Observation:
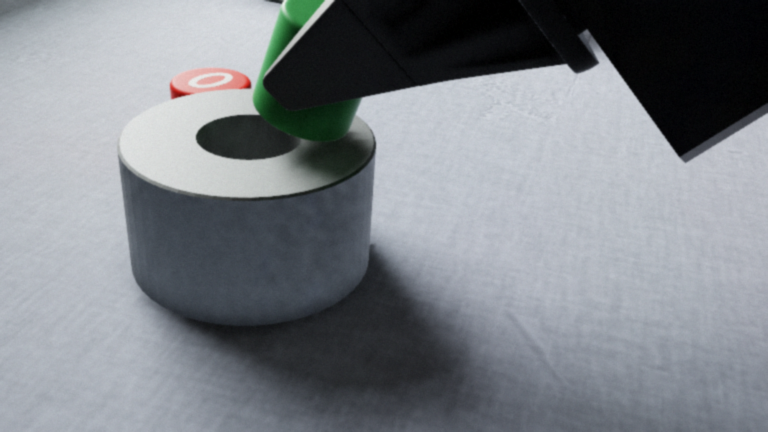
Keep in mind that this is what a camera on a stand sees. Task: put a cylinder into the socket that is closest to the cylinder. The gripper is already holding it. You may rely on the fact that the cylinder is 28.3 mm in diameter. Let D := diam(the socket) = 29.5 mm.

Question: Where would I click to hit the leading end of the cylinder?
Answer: [300, 114]
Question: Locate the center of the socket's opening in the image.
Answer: [249, 135]
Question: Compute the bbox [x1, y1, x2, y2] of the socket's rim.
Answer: [195, 114, 302, 159]
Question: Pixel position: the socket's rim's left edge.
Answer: [195, 135]
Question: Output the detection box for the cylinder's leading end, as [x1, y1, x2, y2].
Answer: [251, 86, 348, 143]
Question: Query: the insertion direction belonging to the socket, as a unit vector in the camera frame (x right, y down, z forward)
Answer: [-0.06, 0.86, 0.51]
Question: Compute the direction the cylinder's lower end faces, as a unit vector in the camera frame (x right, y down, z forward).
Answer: [-0.36, 0.76, 0.53]
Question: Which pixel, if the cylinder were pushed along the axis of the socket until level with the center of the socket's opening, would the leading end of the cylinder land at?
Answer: [300, 135]
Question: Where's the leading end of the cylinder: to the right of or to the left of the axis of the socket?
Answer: right
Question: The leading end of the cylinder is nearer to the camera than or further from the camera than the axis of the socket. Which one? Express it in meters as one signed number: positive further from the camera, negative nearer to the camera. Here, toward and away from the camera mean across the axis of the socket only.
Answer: 0.001
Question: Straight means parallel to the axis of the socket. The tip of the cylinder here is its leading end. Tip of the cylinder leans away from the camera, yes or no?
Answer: Yes
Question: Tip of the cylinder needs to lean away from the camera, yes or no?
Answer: No
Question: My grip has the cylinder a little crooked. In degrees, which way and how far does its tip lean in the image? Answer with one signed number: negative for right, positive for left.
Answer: 17°
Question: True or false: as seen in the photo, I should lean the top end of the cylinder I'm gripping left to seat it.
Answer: True
